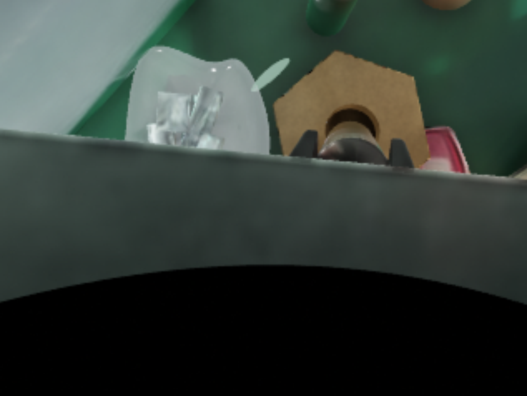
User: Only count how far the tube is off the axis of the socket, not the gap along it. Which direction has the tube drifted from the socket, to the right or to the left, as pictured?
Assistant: It has drifted to the left.

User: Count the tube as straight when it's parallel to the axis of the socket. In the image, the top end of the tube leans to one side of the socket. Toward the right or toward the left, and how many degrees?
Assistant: Toward the left, 4°

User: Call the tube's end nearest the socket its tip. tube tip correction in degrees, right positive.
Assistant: -4

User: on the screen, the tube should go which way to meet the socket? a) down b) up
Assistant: b

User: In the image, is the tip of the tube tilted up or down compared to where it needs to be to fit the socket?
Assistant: up

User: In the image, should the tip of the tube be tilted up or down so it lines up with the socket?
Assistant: down

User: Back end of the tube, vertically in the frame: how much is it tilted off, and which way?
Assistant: 8°, down
